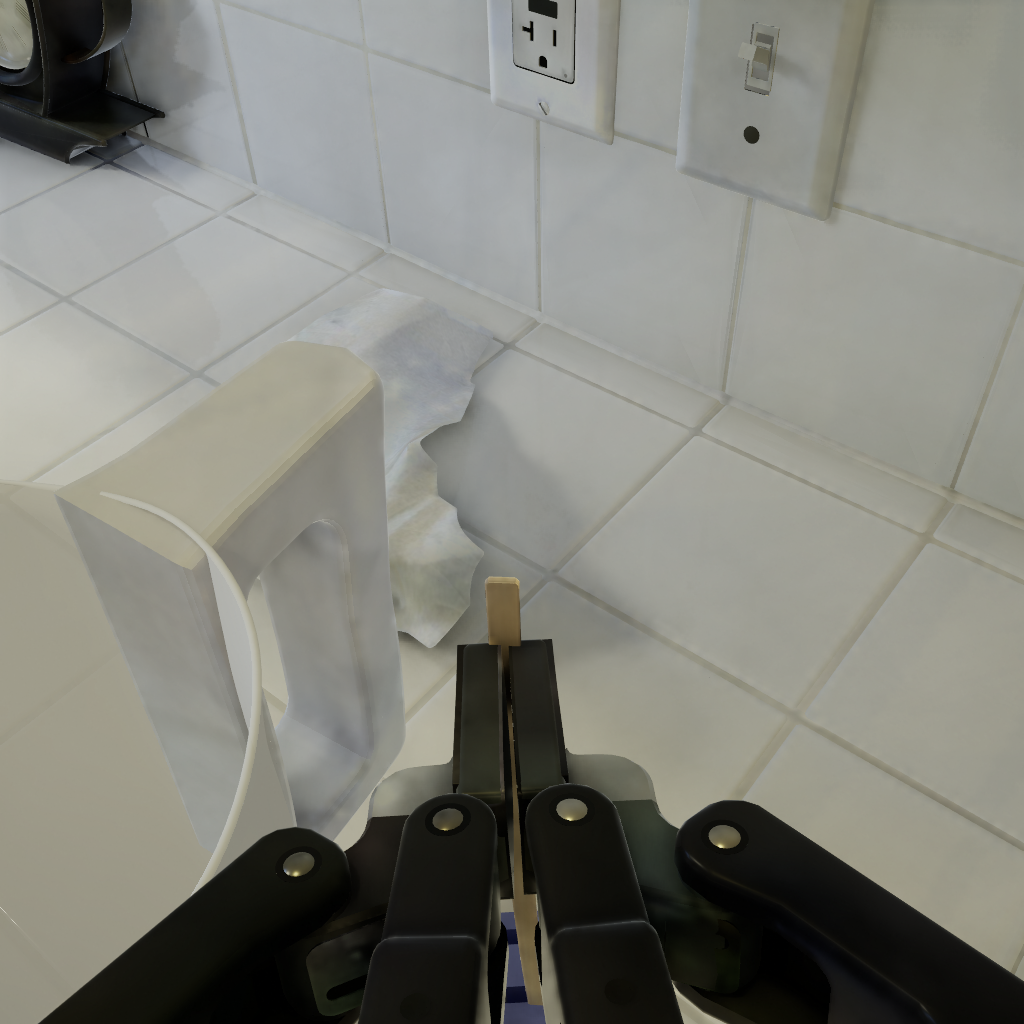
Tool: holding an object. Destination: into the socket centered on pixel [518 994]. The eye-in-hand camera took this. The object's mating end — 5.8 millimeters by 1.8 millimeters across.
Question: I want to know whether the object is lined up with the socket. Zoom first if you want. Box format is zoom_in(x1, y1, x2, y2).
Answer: zoom_in(480, 914, 590, 1024)
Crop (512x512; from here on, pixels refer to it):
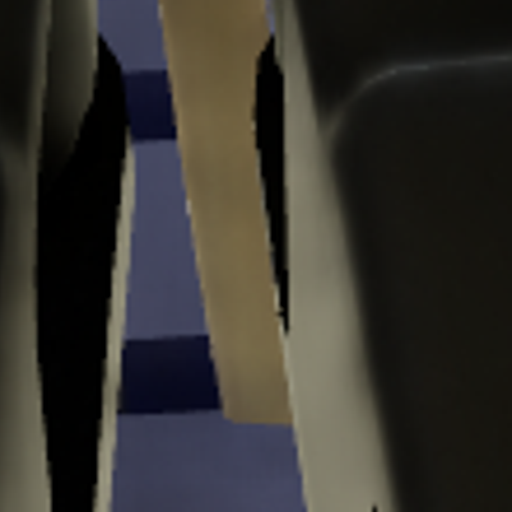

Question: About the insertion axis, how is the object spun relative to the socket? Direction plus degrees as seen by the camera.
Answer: CW 7°

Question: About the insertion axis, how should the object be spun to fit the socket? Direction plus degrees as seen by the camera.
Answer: CCW 7°

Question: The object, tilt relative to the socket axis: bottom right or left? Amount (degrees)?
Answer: right, 1°

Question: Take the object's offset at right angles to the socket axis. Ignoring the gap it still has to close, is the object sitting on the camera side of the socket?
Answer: Yes

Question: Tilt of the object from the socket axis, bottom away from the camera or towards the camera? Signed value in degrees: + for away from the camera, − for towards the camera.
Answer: 1

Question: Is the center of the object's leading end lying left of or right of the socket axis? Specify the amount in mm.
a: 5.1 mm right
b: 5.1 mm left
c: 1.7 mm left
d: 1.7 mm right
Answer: a

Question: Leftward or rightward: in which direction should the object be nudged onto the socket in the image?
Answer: Leftward
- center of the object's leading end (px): (268, 413)
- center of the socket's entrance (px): (179, 374)
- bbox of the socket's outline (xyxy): [109, 333, 249, 416]
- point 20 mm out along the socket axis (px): (170, 239)
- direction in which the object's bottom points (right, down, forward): [0.05, 0.69, 0.72]
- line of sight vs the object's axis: 19°
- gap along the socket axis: 5.8 mm
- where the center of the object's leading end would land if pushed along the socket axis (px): (269, 450)
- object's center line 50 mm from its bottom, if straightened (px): (255, 44)
